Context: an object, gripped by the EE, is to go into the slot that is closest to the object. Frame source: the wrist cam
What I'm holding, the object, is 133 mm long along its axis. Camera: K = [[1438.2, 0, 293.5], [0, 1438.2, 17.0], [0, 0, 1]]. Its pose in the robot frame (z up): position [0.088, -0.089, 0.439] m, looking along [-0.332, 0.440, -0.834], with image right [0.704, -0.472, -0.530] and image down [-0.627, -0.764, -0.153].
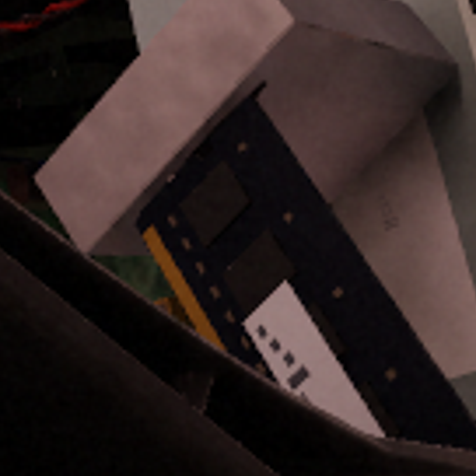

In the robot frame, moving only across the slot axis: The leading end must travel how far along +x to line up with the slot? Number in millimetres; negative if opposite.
1.4
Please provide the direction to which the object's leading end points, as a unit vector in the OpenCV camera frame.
[-0.50, -0.68, 0.53]
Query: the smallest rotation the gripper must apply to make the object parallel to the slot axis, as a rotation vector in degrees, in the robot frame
[4, 0, 1]
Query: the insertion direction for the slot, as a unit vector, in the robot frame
[-0.12, 0.99, 0.00]
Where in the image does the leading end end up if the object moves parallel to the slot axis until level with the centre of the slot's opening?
(187, 152)
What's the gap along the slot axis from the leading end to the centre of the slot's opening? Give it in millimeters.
1.4 mm
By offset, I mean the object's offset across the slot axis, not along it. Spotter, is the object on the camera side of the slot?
Yes
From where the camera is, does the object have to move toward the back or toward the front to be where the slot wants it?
back
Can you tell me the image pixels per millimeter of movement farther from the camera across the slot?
2.7
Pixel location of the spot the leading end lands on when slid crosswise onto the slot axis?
(209, 154)
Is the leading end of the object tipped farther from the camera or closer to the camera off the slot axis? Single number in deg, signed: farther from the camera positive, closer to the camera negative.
3.4
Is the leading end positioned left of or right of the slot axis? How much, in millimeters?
2.7 mm left
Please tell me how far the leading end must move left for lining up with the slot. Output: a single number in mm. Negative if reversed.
-2.7
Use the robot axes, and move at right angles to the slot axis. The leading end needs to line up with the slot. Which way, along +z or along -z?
-z
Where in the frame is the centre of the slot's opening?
(205, 148)
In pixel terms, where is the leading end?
(192, 159)
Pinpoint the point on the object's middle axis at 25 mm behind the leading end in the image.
(268, 279)
